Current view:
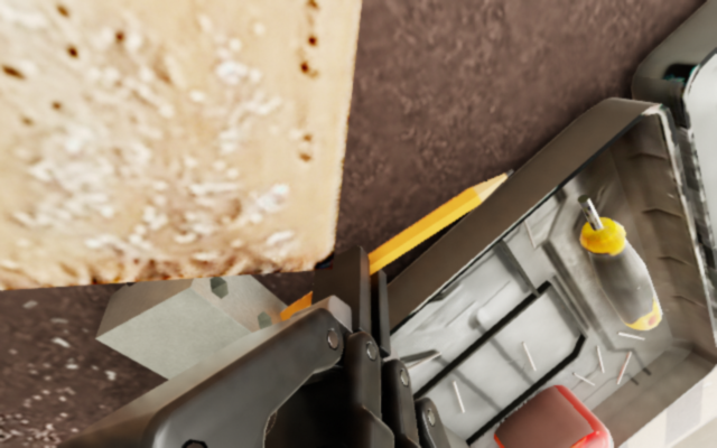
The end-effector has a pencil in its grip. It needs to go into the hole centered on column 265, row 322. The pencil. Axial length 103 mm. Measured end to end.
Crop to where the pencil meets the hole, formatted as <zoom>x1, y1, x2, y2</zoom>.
<zoom>230, 270, 350, 390</zoom>
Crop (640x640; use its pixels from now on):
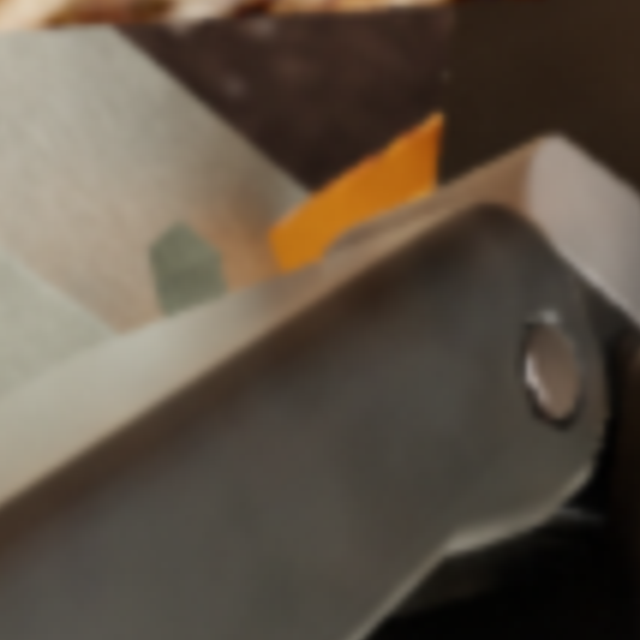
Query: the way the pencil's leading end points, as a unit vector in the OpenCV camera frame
[-0.82, 0.55, 0.17]
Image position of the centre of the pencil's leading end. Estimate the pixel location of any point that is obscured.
[301, 261]
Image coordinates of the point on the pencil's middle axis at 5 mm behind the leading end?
[354, 226]
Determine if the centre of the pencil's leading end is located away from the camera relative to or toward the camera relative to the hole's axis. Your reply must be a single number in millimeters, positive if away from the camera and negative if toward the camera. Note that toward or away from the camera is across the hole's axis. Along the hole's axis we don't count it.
+10.4
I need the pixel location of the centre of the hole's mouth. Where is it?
[190, 280]
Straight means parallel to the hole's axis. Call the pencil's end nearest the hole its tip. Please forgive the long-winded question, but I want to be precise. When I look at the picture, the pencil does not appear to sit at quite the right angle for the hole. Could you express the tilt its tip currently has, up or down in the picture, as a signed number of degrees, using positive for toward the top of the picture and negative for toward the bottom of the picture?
-8°
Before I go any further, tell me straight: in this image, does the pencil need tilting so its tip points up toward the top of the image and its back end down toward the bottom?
Yes
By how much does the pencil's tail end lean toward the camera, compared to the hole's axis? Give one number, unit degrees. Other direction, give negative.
-8
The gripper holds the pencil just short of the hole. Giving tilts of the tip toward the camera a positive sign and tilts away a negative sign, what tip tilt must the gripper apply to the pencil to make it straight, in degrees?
-8°
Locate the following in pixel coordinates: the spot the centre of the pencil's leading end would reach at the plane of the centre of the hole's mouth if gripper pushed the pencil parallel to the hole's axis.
[280, 270]
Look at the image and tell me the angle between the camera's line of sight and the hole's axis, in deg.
53°
